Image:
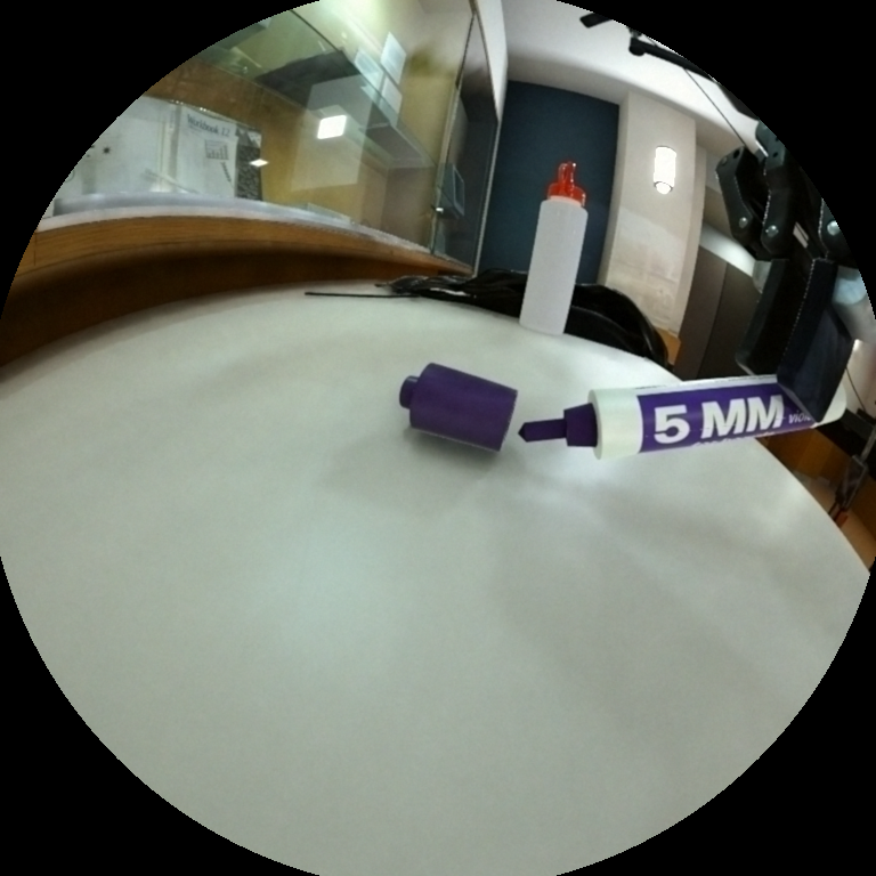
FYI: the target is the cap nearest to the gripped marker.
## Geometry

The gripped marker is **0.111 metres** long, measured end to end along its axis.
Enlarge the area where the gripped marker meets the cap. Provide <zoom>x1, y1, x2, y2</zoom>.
<zoom>450, 370, 610, 530</zoom>
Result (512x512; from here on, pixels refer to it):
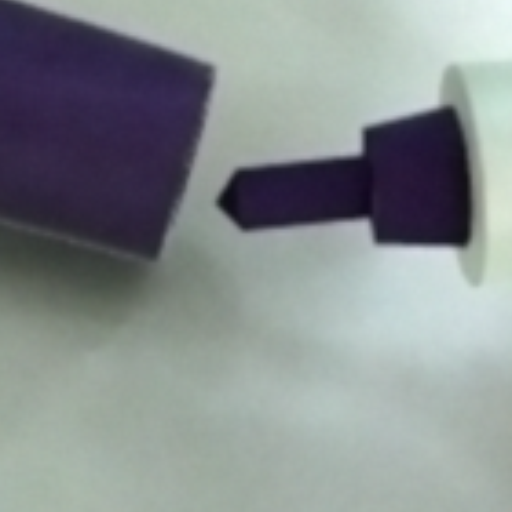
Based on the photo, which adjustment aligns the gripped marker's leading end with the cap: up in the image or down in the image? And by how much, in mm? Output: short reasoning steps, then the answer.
Leading end at [213, 202], cap at [190, 166]
Gap along the axis ≈ 2.6 mm
Pushed straight in, it lands at [181, 192]
Its miss has a component of 28.4 px down in the image
Scale that way ≈ 12.78 px/mm
Offset = 28.4 / 12.78 = 2.2 mm
Final answer: 2.2 mm up
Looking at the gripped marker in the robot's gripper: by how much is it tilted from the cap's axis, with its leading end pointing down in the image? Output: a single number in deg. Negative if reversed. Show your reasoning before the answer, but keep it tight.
Leading end at [213, 202]
20 mm back along its center line: [470, 174]
If it were straight, that would be at [455, 280]
The difference has a component of 104.6 px up in the image
At about 13.14 px/mm, that's 104.6 / 13.14 = 8.0 mm
Its back end leans asin(8.0 / 20) = 24° that way, so its leading end points down in the image
Final answer: 24
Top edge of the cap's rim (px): [210, 98]
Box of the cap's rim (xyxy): [169, 98, 210, 232]
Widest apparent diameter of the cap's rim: 140 px
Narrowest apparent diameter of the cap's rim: 4 px
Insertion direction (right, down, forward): [-0.93, -0.30, 0.23]
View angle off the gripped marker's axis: 86 degrees
